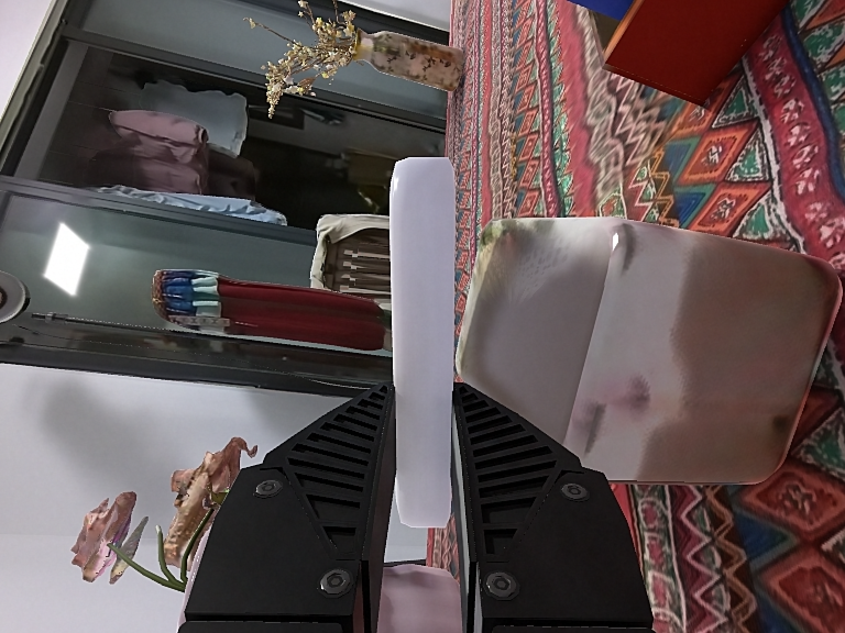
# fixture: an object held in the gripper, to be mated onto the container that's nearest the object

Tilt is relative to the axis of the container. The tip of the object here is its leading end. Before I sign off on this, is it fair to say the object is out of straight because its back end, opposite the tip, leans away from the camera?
Yes
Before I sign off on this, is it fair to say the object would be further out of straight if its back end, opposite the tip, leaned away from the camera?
Yes
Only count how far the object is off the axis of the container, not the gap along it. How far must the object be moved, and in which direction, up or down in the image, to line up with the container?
11 mm down
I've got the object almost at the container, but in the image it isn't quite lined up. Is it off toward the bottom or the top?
top
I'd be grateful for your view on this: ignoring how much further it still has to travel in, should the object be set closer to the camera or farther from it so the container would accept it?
farther
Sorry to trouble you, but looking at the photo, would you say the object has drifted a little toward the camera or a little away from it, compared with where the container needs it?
toward
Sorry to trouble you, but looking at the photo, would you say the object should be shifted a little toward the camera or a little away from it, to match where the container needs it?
away
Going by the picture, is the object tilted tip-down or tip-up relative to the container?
tip-up
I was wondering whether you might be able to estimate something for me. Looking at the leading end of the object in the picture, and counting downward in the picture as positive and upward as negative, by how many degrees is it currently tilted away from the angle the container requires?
-9°
